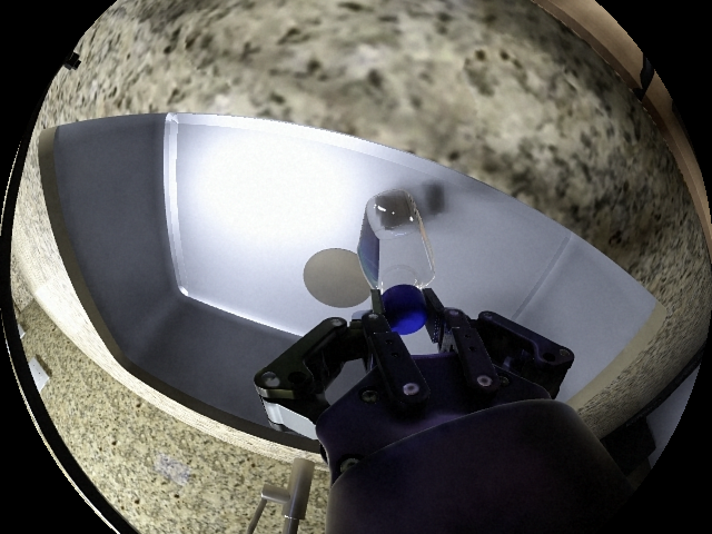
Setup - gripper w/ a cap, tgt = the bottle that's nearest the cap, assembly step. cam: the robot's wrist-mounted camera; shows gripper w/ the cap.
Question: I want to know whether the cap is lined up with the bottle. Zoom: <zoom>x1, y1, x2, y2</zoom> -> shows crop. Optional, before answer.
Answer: <zoom>360, 240, 480, 360</zoom>
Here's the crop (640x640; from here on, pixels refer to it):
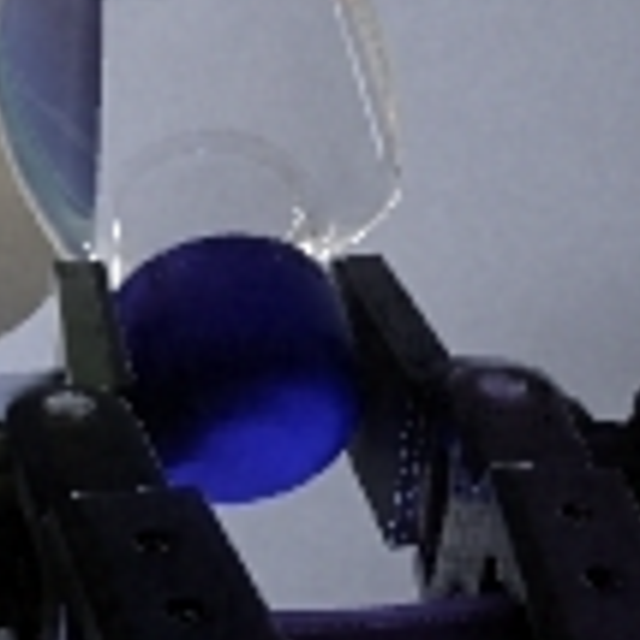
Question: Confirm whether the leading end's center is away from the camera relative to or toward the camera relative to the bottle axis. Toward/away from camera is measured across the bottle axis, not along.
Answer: away
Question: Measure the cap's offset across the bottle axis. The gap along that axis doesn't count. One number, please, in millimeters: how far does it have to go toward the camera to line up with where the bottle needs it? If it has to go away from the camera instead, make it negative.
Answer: +1.6 mm
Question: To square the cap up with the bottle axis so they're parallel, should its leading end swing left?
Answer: no
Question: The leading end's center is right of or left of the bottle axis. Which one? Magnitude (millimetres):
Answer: right, 0.6 mm
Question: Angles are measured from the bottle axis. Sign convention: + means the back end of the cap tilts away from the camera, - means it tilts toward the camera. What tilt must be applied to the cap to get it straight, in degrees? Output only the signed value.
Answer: -4
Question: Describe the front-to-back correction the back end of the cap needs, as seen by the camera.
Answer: Leaning toward the camera
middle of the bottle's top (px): (209, 245)
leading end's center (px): (220, 324)
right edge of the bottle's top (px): (322, 236)
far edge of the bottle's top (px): (216, 330)
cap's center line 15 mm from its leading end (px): (237, 412)
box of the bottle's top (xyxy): [98, 152, 320, 330]
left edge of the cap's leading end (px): (99, 341)
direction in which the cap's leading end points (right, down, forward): [0.00, -0.59, 0.81]
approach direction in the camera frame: [0.10, -0.54, 0.84]
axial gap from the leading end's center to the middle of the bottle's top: 14.6 mm
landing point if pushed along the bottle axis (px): (214, 254)
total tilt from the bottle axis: 7°
